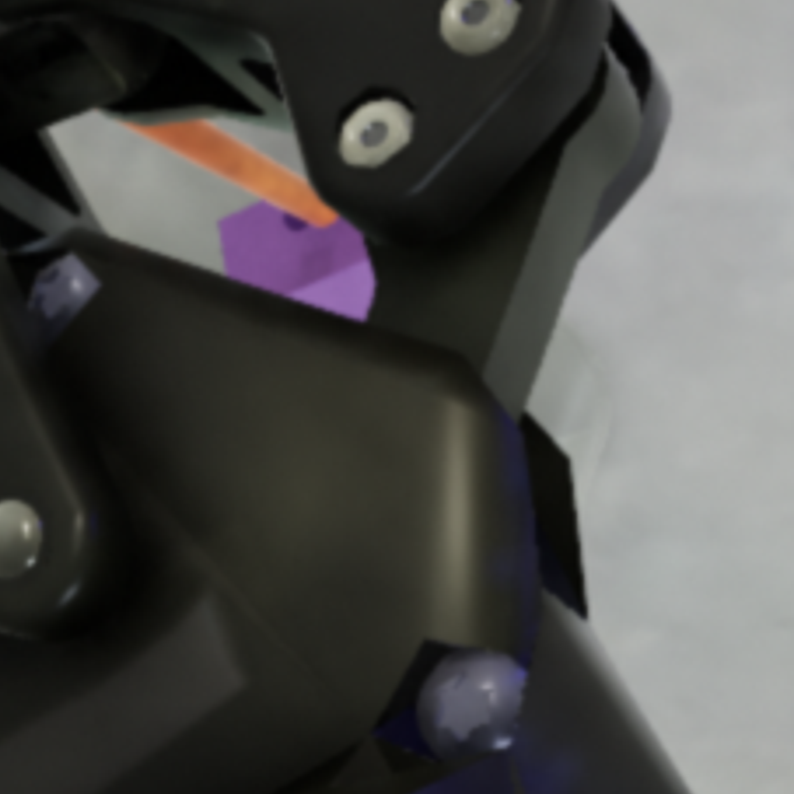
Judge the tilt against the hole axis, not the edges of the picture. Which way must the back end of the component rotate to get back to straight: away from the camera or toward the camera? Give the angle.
Away from the camera, 16°
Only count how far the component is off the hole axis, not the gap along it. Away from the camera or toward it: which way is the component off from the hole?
toward
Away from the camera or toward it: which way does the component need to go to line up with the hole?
away
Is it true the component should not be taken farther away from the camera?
No
